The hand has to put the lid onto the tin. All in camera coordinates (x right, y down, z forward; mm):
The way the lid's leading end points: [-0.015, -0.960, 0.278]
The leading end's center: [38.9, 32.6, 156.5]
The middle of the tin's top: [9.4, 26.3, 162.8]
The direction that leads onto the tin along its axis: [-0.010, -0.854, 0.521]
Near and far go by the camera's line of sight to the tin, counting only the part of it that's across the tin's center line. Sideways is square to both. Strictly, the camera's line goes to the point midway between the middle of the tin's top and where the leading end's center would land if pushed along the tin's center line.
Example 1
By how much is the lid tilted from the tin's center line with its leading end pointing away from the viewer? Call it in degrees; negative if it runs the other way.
-15
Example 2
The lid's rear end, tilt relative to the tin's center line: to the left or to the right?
left
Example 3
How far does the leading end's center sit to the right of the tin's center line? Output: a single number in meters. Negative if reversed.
+0.0294
